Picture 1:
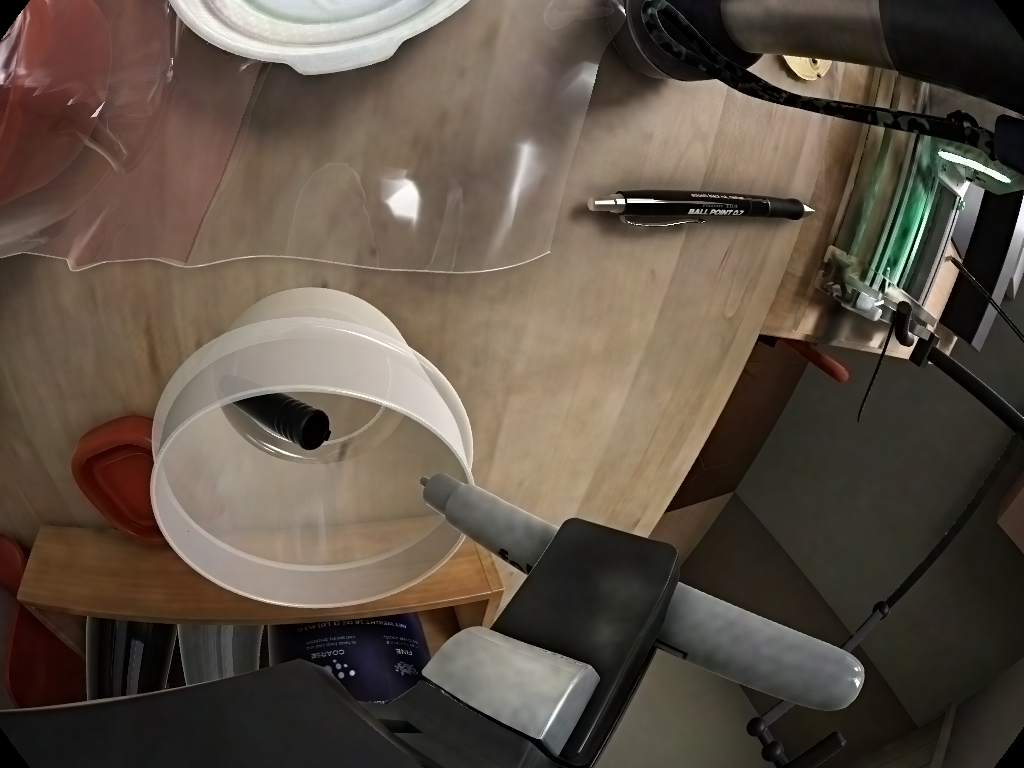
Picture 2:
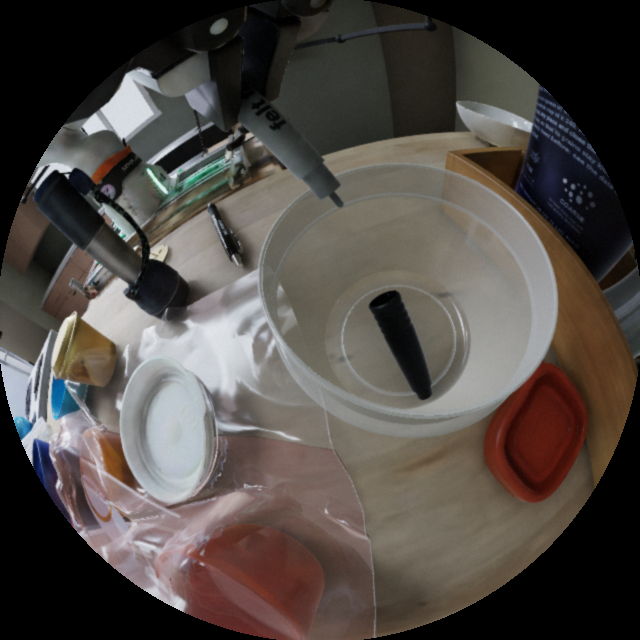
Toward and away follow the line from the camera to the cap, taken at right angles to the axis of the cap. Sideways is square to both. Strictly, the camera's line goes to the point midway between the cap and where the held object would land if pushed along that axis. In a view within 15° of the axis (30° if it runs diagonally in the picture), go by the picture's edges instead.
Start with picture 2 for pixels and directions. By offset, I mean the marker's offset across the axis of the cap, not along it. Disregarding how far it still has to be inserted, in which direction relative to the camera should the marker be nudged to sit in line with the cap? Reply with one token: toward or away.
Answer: toward
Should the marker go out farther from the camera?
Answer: No
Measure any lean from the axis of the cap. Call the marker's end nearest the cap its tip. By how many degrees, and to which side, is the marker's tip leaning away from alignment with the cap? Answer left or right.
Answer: 7 degrees, right
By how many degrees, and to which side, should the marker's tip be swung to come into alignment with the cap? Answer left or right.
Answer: 7 degrees, left
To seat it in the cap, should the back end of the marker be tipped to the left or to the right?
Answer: right
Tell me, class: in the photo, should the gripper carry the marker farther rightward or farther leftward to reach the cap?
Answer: It should carry it farther leftward.
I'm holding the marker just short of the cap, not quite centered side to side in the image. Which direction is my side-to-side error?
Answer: Rightward.
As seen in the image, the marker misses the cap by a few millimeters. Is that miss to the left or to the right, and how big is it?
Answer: To the right, 2.8 mm
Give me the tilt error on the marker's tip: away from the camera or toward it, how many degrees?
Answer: Away from the camera, 22°
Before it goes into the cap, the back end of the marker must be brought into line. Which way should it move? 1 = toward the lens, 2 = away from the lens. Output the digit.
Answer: 2
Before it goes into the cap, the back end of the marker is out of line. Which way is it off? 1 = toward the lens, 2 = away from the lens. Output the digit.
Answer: 1
